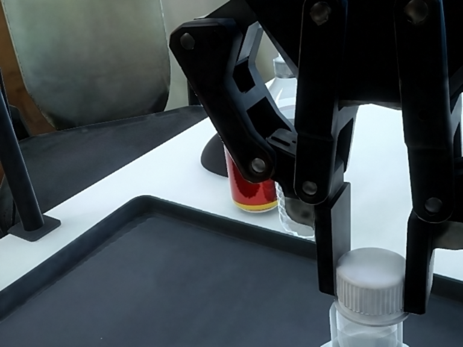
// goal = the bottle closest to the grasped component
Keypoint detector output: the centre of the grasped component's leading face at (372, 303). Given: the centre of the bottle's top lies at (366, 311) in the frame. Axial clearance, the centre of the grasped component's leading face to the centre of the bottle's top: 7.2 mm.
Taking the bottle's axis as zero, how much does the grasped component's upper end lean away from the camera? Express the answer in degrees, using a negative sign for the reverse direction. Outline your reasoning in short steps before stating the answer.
Bottom at (372, 303)
10 mm back along its center line: (373, 280)
If it were straight, that would be at (372, 281)
The difference has a component of 1.2 px away from the camera
At about 1.81 px/mm, that's 1.2 / 1.81 = 0.7 mm
Its upper end leans asin(0.7 / 10) = 4° that way, so its bottom points towards the camera
Final answer: 4

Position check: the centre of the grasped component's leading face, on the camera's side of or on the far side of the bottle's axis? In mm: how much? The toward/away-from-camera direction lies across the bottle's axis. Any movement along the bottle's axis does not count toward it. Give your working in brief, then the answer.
Bottom at (372, 303), bottle at (366, 311)
Gap along the axis ≈ 7.2 mm
Pushed straight on, it lands at (373, 318)
Its miss has a component of 6.3 px towards the camera
Scale that way ≈ 1.87 px/mm
Offset = 6.3 / 1.87 = 3.4 mm
Final answer: 3.4 mm to the camera's side
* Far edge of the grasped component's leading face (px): (372, 281)
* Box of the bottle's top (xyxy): [336, 292, 397, 333]
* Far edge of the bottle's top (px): (366, 292)
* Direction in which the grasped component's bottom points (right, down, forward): [0.10, 0.91, 0.39]
